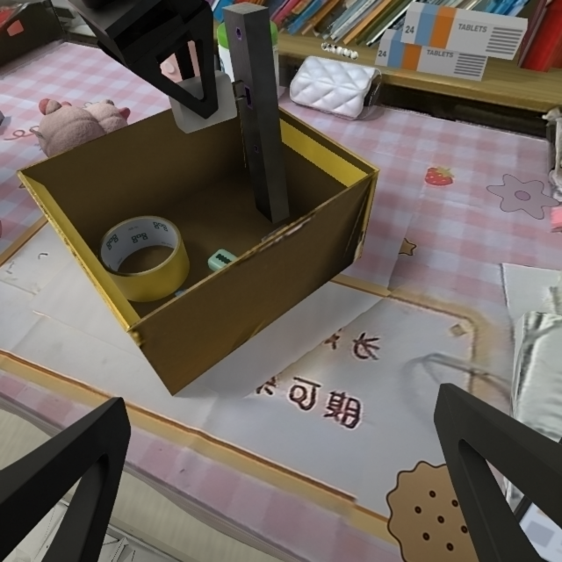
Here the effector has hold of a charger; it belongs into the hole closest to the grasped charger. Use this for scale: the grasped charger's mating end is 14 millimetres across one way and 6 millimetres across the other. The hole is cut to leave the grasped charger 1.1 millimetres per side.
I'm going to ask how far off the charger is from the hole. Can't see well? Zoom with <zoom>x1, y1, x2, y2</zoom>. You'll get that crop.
<zoom>190, 30, 290, 130</zoom>
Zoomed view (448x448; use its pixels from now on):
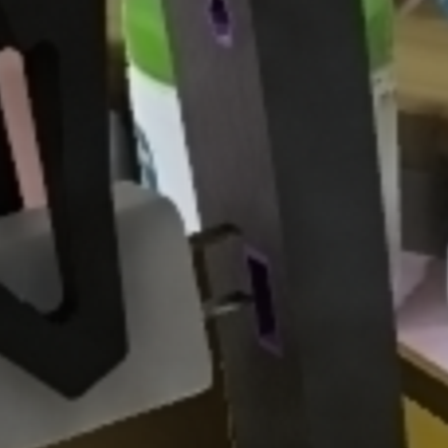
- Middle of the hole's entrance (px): (263, 302)
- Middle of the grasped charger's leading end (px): (241, 262)
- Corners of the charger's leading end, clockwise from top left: (228, 221), (242, 227), (255, 303), (240, 296)
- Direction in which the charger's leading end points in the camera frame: [0.84, -0.44, 0.33]
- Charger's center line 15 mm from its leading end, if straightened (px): (174, 285)
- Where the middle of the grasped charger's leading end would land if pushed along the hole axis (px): (263, 255)
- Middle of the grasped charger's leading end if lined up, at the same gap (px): (242, 309)
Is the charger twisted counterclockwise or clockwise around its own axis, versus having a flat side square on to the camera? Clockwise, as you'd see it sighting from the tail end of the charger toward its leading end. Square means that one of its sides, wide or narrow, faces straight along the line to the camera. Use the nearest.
Clockwise
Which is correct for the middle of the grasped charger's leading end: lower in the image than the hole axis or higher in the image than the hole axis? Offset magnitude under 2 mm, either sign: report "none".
Higher
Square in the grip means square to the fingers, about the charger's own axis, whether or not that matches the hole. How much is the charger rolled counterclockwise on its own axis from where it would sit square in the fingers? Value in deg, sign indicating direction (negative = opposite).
6
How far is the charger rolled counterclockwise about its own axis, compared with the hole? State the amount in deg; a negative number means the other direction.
3
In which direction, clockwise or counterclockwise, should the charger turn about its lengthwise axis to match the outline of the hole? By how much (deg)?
3 deg clockwise
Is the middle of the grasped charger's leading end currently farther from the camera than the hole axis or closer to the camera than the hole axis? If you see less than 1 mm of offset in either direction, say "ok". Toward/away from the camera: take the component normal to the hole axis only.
Closer
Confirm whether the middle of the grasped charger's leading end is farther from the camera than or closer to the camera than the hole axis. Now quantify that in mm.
7 mm closer
